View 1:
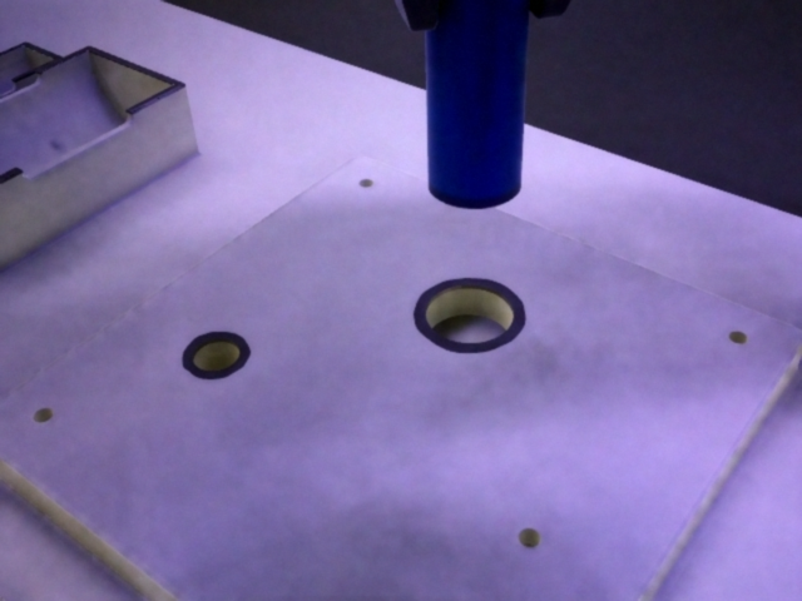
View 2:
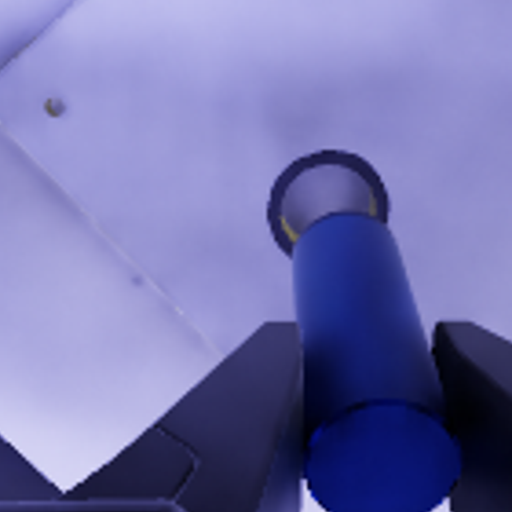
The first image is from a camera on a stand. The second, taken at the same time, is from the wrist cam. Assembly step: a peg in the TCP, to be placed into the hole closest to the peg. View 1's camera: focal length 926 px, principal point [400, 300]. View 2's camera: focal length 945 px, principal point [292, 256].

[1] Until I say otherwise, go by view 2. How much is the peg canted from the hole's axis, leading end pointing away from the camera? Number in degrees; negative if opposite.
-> -5.0

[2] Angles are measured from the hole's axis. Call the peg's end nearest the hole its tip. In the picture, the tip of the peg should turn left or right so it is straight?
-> left

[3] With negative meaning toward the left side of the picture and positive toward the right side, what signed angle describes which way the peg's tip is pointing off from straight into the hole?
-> +2.5°

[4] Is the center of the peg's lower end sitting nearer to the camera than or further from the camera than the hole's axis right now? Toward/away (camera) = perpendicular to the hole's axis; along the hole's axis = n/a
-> nearer

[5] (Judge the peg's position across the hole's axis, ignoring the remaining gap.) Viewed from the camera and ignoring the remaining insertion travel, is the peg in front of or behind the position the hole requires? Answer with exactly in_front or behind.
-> in_front

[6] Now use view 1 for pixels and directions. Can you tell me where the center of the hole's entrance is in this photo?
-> [469, 313]

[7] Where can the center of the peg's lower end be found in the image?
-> [474, 187]

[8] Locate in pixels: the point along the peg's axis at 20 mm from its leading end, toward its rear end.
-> [475, 77]

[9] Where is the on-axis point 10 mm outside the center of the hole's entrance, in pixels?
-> [470, 273]

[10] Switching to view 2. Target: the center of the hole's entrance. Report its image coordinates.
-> [328, 211]

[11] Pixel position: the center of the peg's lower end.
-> [345, 259]

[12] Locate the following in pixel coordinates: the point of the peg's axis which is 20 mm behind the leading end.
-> [357, 324]

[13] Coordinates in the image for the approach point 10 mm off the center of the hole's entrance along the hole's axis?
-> [333, 228]

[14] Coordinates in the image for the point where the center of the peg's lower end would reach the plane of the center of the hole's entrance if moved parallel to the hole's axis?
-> [329, 202]

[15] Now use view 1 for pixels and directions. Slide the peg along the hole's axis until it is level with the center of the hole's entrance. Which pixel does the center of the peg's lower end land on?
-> [471, 318]

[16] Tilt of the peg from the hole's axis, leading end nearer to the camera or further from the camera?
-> nearer

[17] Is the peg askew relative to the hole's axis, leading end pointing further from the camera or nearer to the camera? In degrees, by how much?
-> 5.5 degrees nearer
